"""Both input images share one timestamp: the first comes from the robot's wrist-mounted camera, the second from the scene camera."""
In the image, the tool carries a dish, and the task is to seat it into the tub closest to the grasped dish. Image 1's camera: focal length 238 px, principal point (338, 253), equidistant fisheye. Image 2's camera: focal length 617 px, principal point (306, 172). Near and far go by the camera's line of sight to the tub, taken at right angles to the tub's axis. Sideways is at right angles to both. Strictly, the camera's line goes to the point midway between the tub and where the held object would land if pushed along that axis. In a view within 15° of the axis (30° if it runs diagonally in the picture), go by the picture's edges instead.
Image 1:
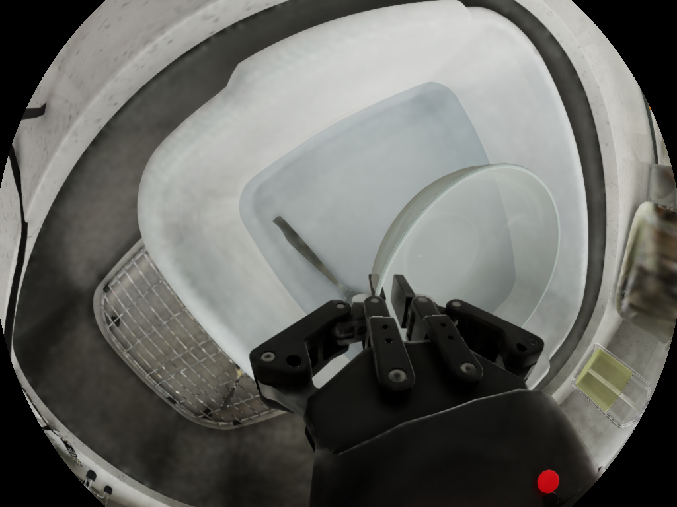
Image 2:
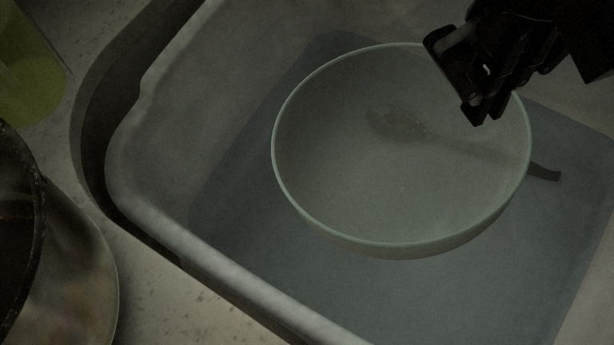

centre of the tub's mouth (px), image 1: (425, 258)
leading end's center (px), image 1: (446, 255)
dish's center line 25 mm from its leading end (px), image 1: (460, 267)
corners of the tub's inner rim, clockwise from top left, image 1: (214, 202), (450, 68), (526, 288), (382, 398)
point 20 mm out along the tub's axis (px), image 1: (435, 264)
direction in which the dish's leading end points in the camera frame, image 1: [-0.14, -0.41, 0.90]
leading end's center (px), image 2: (400, 184)
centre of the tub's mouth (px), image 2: (401, 184)
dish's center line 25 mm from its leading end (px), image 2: (398, 166)
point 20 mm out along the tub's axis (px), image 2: (401, 173)
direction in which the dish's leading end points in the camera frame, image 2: [0.15, 0.57, 0.80]
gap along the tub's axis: 25 mm
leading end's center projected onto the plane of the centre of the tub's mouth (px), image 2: (399, 198)
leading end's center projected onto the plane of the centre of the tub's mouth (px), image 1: (432, 248)
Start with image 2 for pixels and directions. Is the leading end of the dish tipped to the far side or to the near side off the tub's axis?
near side
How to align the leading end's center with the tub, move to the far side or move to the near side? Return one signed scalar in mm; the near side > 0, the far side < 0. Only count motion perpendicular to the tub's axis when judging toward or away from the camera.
-13
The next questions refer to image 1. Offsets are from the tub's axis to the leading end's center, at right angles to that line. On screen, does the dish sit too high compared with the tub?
Yes
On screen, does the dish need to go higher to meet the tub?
No
